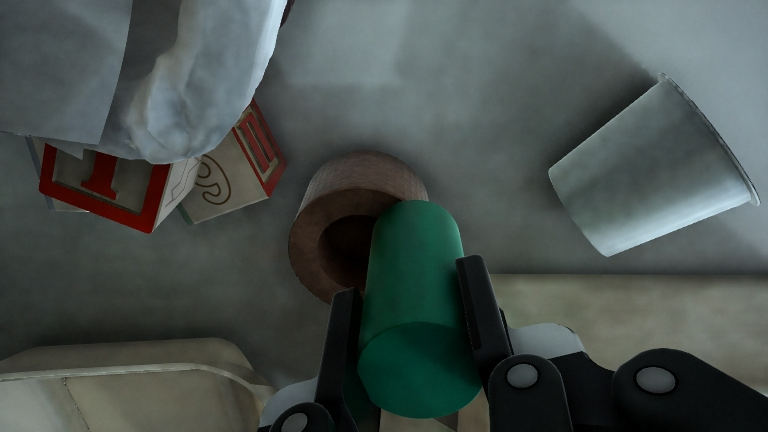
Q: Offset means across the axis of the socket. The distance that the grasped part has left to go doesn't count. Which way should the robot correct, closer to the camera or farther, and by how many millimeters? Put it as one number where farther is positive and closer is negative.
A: +7 mm

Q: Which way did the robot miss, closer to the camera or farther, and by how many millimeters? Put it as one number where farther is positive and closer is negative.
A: -7 mm

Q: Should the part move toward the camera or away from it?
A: away

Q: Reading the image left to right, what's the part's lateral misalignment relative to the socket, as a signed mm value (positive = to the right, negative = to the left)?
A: +18 mm

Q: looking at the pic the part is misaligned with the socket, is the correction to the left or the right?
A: to the left

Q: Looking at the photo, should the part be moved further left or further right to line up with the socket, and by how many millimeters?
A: Further left, 18 mm
